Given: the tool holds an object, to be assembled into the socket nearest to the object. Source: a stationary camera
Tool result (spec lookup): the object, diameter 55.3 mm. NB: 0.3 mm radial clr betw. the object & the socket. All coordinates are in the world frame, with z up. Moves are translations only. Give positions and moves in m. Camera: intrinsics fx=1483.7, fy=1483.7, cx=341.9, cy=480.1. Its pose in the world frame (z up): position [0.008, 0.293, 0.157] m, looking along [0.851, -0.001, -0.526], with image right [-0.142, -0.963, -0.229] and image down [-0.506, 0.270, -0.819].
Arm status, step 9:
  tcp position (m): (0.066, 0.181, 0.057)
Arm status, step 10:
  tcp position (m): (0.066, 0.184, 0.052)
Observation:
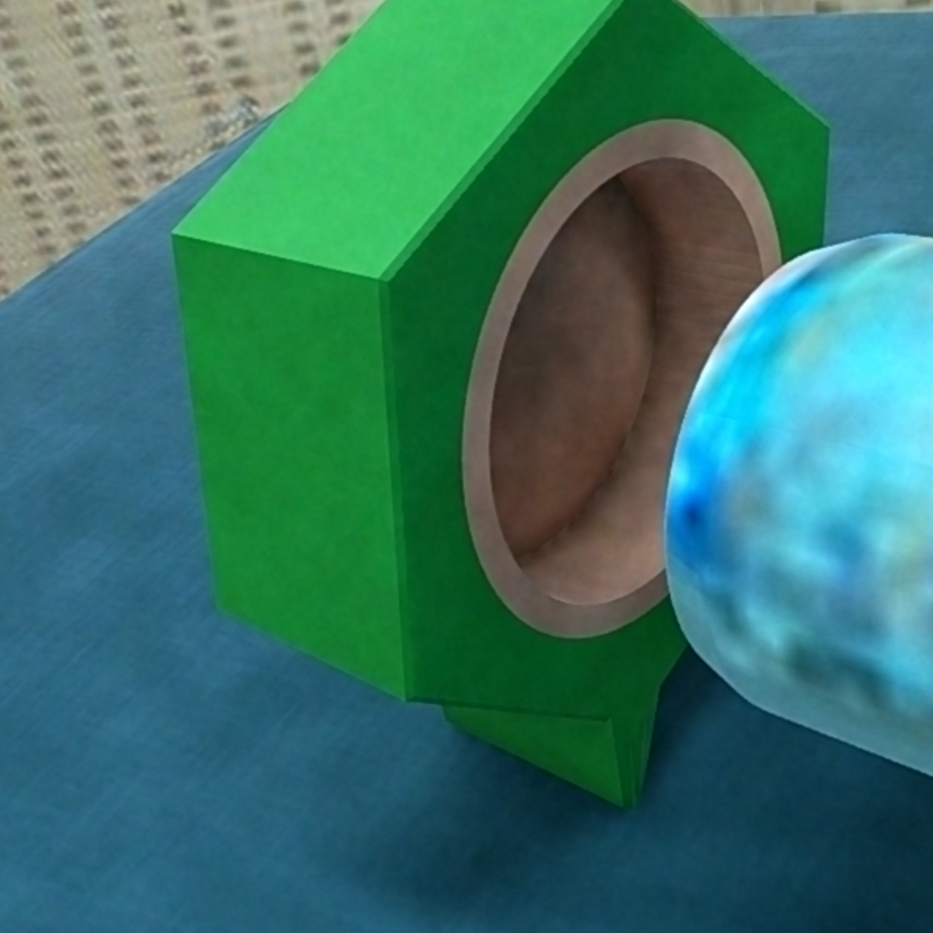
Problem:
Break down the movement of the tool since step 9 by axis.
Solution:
(0.000, 0.003, -0.005)

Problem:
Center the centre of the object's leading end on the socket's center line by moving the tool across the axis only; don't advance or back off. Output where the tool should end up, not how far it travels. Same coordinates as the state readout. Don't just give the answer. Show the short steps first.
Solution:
Now at (0.066, 0.184, 0.052)
Move by (0.000, 0.000, 0.006)
x: 0.066 + 0.000 = 0.066
y: 0.184 + 0.000 = 0.184
z: 0.052 + 0.006 = 0.058
Final answer: (0.066, 0.184, 0.058)
